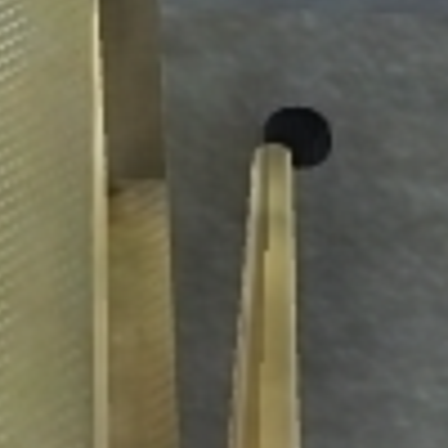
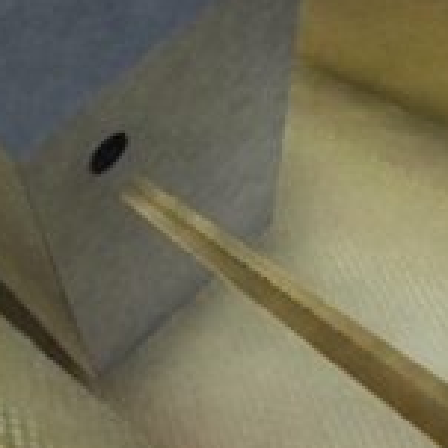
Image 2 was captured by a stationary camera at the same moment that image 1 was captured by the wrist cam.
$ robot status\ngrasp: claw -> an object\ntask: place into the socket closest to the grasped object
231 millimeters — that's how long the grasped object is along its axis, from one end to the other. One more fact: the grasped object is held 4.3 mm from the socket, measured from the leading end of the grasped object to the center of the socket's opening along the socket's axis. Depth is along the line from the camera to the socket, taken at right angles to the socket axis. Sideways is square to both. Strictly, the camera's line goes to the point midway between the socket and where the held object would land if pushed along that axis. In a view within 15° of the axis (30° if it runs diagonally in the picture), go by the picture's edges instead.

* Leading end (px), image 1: [272, 160]
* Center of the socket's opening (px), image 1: [297, 138]
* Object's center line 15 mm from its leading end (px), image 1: [269, 265]
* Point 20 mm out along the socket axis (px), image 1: [276, 271]
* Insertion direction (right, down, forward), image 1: [0.03, -0.64, 0.77]
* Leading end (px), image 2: [128, 185]
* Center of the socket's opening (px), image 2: [108, 153]
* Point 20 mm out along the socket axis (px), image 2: [276, 286]
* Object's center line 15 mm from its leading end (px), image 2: [264, 284]
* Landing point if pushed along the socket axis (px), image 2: [97, 160]
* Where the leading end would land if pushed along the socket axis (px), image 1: [277, 132]
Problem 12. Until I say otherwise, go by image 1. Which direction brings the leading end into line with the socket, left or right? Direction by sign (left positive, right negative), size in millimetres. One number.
-1.6
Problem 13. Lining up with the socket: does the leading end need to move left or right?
Right
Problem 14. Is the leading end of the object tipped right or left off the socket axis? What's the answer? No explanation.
Left
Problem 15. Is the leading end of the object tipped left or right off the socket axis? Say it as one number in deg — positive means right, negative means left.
-4
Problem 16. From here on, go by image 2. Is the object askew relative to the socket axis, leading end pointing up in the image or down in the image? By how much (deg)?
3 deg down
